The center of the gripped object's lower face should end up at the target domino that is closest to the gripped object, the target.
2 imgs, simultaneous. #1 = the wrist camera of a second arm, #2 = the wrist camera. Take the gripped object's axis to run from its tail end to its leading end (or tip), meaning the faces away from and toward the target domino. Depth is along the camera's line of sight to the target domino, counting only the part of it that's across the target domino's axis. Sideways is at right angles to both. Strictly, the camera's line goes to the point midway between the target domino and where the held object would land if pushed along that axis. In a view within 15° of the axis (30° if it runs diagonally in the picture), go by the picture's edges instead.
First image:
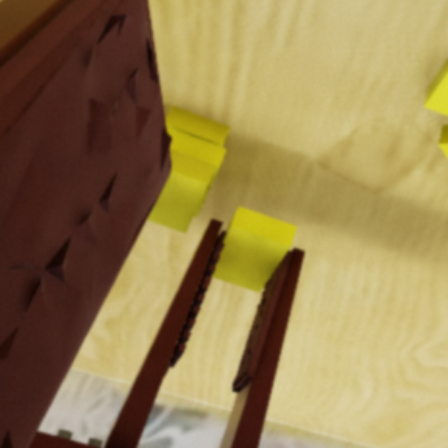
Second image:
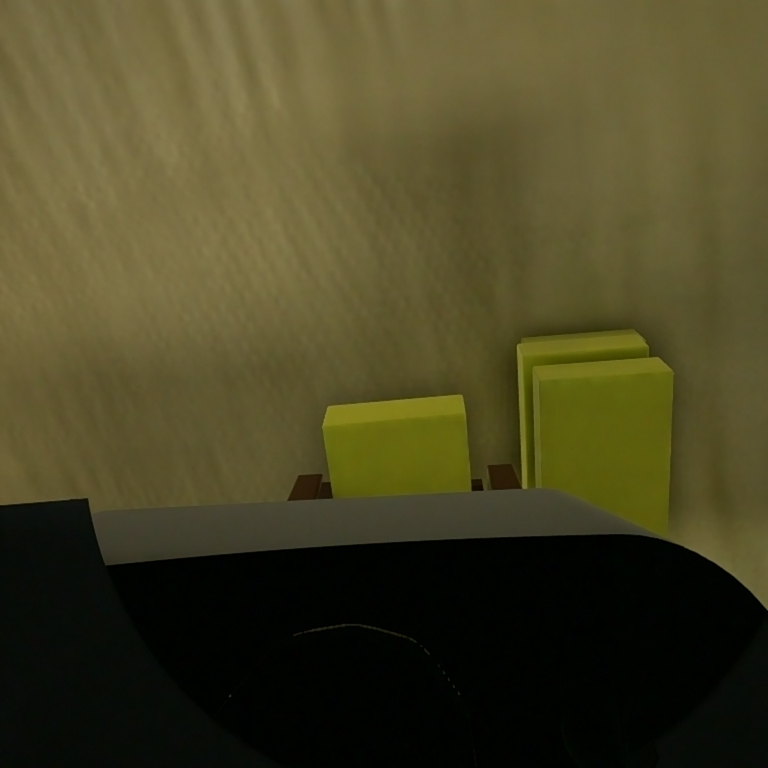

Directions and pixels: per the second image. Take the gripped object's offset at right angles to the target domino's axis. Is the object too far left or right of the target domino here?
left
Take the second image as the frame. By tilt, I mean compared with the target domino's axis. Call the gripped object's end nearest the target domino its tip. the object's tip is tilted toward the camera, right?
yes
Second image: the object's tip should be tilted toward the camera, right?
no
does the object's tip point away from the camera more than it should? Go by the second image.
no
